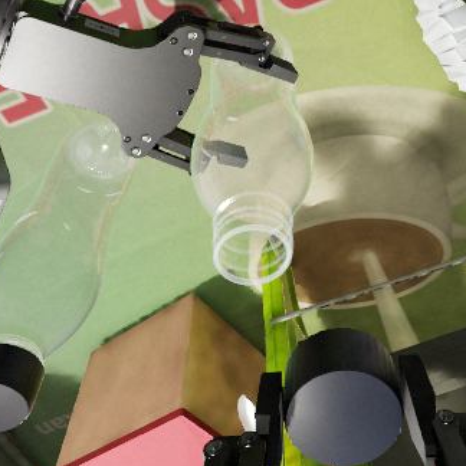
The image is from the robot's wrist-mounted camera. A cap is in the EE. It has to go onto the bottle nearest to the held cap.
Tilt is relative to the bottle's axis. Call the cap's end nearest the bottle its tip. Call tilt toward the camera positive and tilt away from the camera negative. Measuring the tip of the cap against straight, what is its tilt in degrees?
-13.3°

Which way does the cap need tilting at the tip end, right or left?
Left

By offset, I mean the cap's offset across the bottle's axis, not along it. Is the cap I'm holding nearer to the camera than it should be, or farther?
It's farther than it should be.

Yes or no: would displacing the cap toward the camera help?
Yes

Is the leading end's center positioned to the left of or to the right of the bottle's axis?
right

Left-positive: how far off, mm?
-29.2 mm

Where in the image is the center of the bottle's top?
(253, 257)

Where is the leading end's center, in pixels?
(339, 375)

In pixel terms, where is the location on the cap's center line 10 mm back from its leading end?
(342, 399)

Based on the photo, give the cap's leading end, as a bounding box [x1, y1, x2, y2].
[284, 327, 394, 421]

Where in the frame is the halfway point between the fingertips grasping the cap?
(341, 386)

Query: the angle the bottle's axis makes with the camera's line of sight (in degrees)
45.6

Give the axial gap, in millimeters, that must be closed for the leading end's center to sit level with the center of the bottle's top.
42.4 mm

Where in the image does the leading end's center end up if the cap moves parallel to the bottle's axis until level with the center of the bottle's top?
(323, 281)
